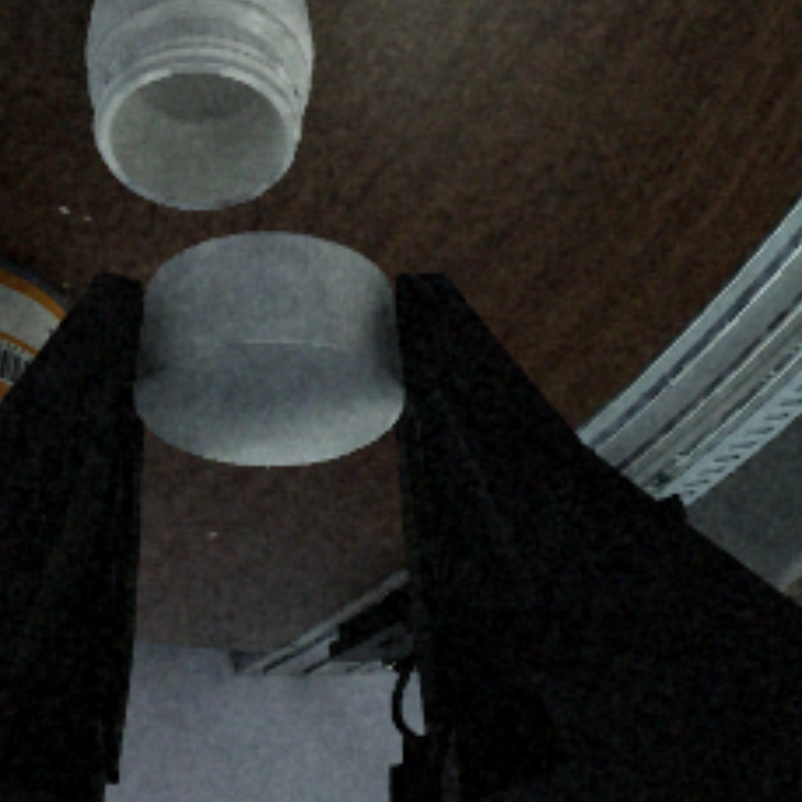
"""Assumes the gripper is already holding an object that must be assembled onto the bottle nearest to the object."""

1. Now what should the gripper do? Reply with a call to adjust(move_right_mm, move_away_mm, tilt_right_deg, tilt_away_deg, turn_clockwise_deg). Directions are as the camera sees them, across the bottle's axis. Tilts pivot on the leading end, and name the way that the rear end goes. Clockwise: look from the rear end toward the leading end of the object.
adjust(-8.0, -12.8, 3, 0, 0)
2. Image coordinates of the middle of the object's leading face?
(269, 309)
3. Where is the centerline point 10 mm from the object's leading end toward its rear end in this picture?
(269, 377)
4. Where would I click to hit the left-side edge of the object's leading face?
(145, 306)
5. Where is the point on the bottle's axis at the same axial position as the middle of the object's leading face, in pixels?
(195, 243)
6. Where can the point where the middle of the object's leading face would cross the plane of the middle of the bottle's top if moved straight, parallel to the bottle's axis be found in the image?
(262, 211)
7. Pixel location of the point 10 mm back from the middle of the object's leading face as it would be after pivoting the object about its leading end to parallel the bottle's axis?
(274, 377)
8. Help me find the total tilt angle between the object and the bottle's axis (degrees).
3
